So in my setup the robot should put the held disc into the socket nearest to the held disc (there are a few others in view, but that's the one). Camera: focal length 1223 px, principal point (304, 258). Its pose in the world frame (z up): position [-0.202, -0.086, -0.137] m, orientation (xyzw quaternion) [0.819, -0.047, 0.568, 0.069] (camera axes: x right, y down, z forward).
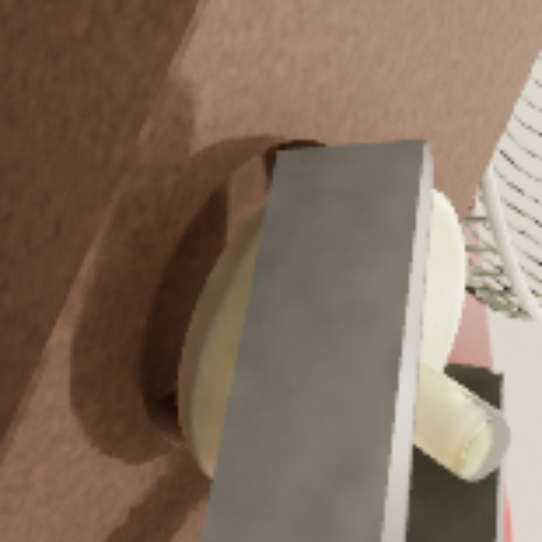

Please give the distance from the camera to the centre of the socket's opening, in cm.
15.4 cm
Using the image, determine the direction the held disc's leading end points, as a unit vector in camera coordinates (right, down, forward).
[-0.78, -0.35, 0.51]
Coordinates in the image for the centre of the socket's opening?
(259, 298)
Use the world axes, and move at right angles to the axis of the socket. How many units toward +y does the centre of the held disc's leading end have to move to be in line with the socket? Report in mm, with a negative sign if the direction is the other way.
-1.8
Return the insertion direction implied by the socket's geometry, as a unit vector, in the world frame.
[0.25, 0.28, -0.93]
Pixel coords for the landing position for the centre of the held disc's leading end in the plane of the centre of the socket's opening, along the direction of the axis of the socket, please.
(235, 291)
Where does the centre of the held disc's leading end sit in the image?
(291, 320)
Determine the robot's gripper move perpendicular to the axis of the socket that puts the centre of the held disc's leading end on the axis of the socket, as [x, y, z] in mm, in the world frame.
[5.4, -1.8, 0.9]
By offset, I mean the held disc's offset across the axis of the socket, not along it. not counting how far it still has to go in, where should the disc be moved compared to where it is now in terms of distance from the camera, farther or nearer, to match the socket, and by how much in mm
farther, 5.8 mm
